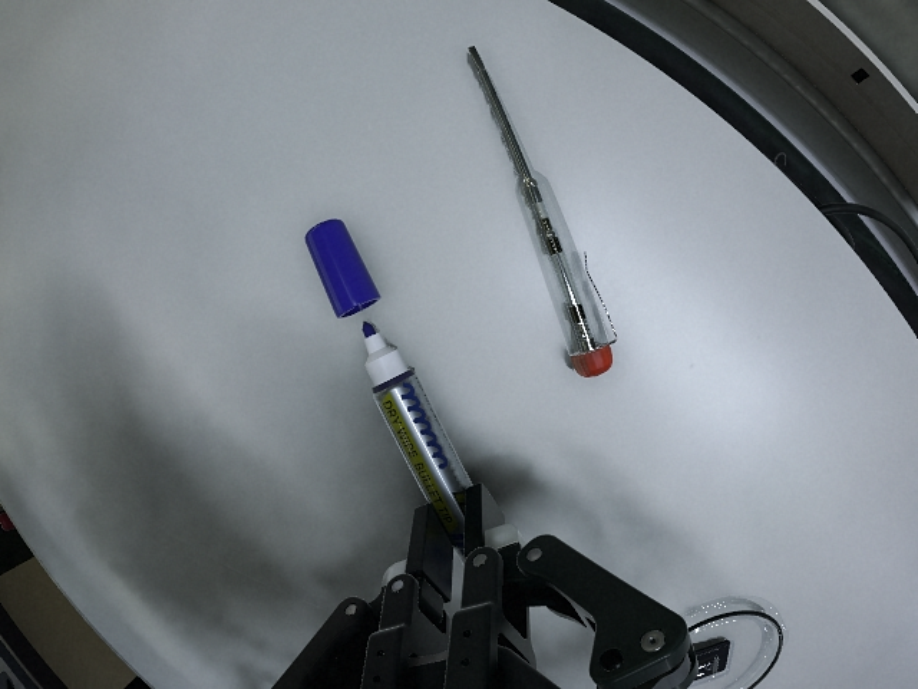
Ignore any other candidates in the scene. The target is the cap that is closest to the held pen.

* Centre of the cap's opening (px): (359, 308)
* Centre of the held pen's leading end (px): (363, 320)
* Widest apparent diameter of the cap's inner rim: 39 px
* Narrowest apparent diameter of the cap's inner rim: 5 px
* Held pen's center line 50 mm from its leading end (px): (419, 434)
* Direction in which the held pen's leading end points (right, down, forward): [-0.43, -0.90, -0.03]
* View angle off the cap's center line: 82°
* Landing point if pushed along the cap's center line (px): (358, 309)
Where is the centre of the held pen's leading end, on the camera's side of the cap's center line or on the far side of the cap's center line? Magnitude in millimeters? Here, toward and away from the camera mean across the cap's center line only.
Unclear from this view: probably between 5 mm to the camera's side and 12 mm to the far side. A closer look or another angle would help.
